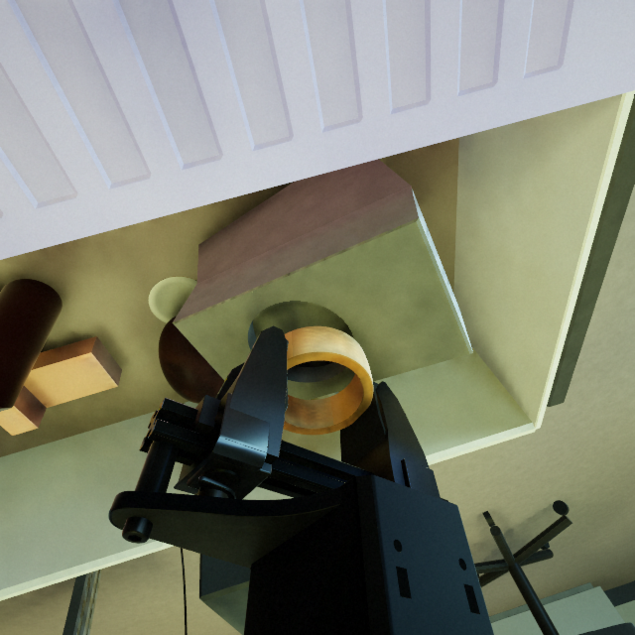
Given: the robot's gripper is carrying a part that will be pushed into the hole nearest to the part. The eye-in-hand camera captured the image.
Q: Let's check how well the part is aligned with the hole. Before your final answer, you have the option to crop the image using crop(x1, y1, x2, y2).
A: crop(190, 230, 430, 470)
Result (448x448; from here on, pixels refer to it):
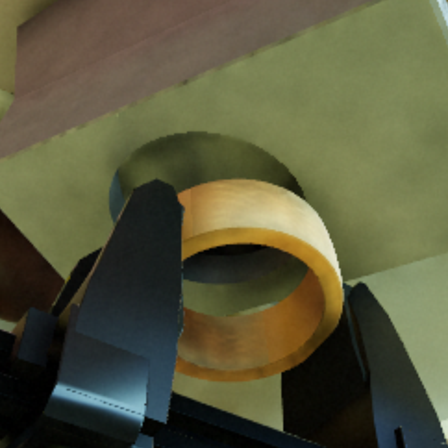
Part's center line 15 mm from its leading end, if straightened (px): (224, 315)
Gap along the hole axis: 7.5 mm
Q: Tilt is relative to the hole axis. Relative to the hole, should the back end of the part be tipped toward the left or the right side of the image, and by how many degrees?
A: Toward the left side, 9.4 degrees
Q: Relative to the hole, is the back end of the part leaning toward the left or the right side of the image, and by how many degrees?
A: Toward the right side, 9.4 degrees
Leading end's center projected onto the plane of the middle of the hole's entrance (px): (236, 233)
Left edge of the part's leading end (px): (133, 252)
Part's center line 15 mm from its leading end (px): (238, 311)
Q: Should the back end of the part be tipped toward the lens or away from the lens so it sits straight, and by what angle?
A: Away from the lens, 5.6°
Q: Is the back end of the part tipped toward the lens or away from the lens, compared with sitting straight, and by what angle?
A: Toward the lens, 5.6°
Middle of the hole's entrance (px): (207, 214)
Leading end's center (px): (232, 258)
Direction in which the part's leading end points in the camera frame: [-0.08, -0.55, 0.83]
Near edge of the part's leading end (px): (246, 177)
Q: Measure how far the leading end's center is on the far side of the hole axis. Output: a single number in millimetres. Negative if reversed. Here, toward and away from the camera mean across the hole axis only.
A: 4.1
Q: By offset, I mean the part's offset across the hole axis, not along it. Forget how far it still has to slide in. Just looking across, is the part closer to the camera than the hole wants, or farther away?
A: farther away
